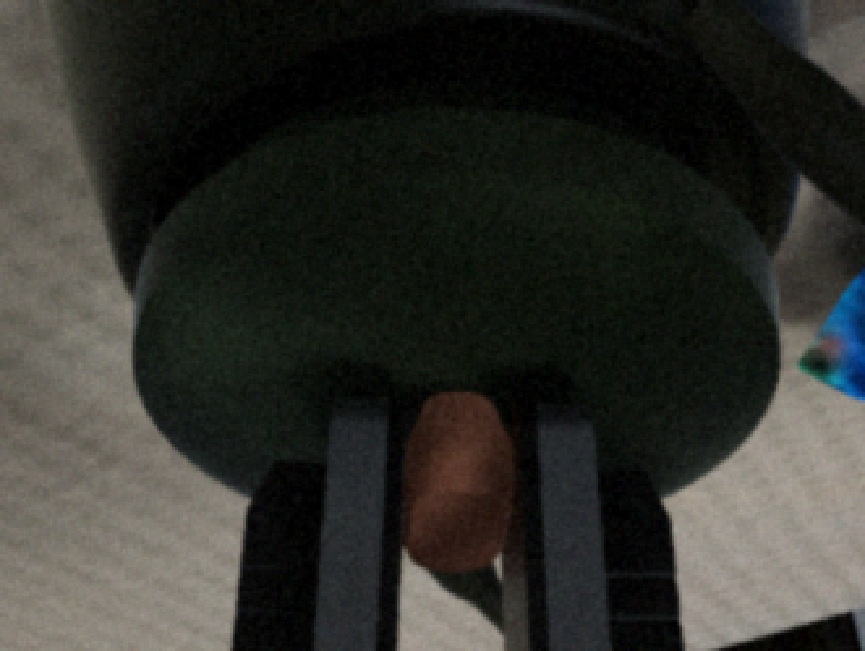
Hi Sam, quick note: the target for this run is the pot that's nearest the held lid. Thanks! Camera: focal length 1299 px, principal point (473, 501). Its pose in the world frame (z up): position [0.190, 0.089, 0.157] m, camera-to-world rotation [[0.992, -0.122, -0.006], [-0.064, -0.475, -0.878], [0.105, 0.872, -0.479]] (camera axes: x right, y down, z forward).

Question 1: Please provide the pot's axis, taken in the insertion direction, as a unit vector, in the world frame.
[0.00, 0.00, -1.00]

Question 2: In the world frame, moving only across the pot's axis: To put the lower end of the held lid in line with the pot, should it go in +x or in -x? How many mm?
+x, 0.8 mm

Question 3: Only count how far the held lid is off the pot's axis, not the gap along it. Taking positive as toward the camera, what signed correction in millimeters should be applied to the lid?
-4.1 mm

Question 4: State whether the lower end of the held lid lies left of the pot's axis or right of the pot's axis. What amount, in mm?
Left, 0.8 mm

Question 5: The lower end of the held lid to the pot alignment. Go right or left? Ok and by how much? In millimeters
Right, 0.8 mm

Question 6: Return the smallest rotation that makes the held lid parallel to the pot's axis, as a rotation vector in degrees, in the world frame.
[0, 6, 0]

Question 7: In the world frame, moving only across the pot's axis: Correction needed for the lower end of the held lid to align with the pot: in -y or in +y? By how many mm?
-y, 4.1 mm

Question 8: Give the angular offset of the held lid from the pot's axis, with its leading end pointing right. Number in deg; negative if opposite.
6

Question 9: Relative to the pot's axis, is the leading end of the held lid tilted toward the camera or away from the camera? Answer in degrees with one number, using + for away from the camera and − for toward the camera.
0
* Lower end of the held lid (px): (457, 280)
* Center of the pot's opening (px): (462, 265)
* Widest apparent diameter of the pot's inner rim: 622 px
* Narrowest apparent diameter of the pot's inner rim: 404 px
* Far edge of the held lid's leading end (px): (475, 419)
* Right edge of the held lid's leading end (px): (719, 267)
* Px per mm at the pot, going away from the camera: 5.7
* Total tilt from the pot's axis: 6°
